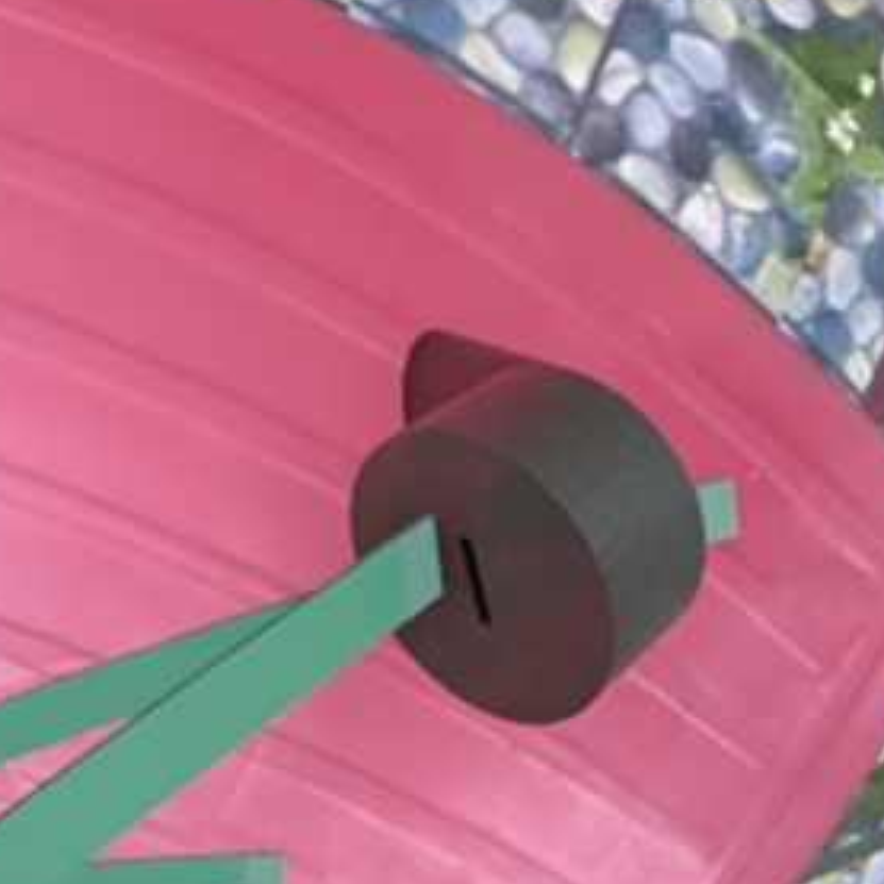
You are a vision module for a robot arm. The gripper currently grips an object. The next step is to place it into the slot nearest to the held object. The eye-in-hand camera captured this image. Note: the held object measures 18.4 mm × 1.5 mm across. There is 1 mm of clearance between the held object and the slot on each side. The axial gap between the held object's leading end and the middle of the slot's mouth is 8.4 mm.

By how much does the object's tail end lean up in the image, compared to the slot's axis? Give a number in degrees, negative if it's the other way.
0

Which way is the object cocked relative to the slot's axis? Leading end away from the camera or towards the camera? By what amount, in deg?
Away, 1 degree

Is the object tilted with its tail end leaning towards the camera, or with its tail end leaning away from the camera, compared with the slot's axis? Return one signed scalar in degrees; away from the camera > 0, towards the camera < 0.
-1

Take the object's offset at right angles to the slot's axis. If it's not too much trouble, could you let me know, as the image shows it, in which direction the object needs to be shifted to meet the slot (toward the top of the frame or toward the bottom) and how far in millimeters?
Toward the bottom of the frame, 9.4 mm

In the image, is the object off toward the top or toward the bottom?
Top

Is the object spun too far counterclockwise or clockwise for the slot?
Clockwise

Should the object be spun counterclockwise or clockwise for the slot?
Counterclockwise

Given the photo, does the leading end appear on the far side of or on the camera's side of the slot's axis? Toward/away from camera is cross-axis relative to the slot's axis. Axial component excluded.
Camera's side

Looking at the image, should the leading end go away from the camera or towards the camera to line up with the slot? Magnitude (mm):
Away, 2.6 mm

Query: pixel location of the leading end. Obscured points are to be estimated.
(434, 554)

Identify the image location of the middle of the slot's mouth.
(475, 581)

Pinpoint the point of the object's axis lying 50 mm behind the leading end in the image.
(294, 655)

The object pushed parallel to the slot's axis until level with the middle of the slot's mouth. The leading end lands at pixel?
(454, 540)

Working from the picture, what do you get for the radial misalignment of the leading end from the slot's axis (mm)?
9.7 mm
